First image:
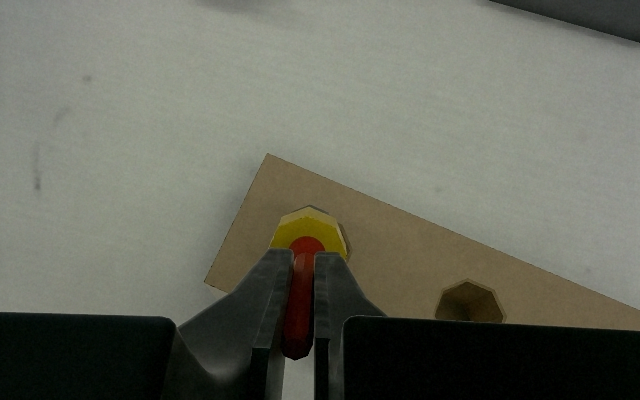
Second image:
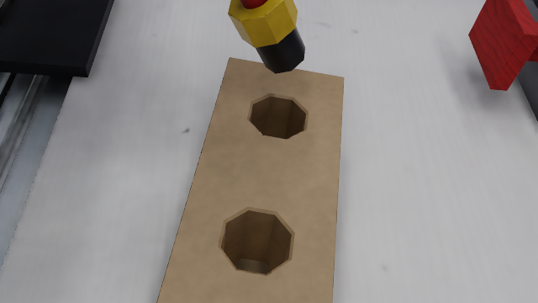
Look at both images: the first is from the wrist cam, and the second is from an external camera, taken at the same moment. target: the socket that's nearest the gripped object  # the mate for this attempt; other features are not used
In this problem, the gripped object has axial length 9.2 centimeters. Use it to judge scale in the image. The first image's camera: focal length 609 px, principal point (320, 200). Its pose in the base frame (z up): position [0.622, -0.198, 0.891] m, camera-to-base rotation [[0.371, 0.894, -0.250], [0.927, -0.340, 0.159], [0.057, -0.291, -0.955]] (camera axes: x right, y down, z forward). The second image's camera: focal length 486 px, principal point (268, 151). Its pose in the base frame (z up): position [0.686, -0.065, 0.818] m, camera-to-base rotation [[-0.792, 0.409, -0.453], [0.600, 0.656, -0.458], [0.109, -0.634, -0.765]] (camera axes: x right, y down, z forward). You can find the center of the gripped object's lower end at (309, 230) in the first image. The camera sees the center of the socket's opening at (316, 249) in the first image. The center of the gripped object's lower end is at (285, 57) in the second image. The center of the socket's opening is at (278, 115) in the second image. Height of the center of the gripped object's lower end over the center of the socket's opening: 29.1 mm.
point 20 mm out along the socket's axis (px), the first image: (318, 237)
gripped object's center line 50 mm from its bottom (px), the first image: (303, 276)
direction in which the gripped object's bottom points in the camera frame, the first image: [0.01, -0.19, 0.98]
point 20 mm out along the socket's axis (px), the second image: (284, 81)
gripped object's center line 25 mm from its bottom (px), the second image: (261, 9)
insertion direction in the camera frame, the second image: [-0.11, 0.63, 0.77]
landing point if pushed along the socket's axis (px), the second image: (276, 109)
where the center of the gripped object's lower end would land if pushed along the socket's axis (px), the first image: (306, 248)
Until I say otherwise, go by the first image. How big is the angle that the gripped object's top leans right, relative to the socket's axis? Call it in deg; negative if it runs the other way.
-4
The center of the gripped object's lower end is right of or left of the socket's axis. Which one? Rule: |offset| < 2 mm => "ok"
left
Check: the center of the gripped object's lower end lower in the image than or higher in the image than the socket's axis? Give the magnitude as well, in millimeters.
higher, 0.2 mm
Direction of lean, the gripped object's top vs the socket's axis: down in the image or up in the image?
down
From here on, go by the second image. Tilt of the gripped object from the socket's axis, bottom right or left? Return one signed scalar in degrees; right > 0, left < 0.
27
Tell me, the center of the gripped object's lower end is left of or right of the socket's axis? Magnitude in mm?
left, 1.2 mm
